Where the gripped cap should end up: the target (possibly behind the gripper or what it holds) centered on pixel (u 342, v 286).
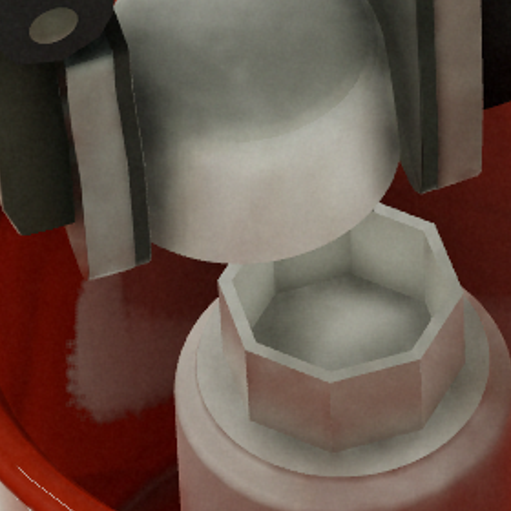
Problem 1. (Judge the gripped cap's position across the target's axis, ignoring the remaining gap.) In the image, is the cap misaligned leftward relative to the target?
Yes
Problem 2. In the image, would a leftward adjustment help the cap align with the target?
No
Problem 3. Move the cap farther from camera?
Yes
